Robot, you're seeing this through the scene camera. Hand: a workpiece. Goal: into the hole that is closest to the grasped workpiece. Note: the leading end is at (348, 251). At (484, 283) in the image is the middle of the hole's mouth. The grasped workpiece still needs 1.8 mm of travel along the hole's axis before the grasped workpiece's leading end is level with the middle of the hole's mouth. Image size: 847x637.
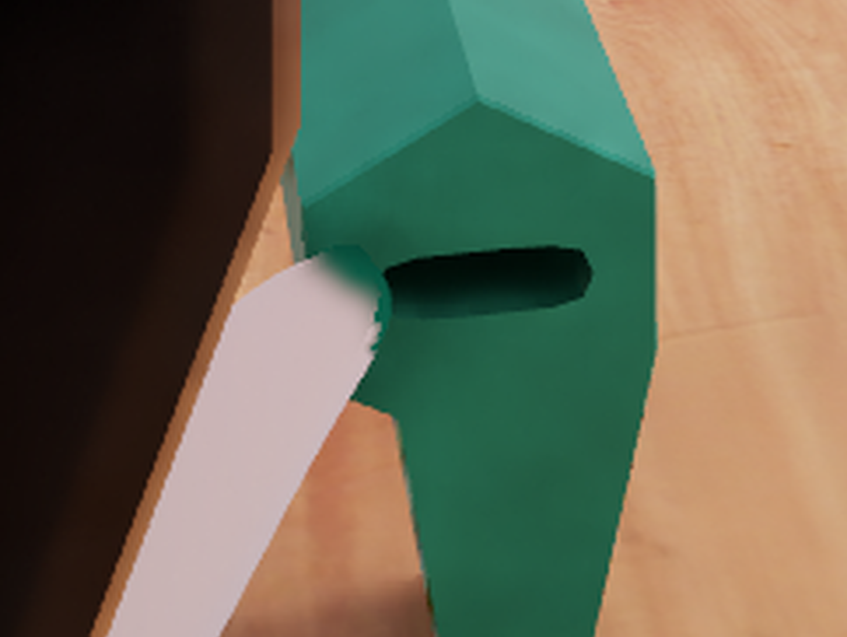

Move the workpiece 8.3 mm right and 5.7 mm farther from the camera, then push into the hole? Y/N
No. Tilt the workpiece's tail end 15 deg right and 11 deg farther from the camera, pivoting on its leading end. Then make that move, and push it straight in.
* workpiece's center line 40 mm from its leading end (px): (185, 497)
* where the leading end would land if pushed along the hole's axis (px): (346, 239)
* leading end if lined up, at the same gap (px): (488, 295)
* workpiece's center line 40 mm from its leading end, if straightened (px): (412, 583)
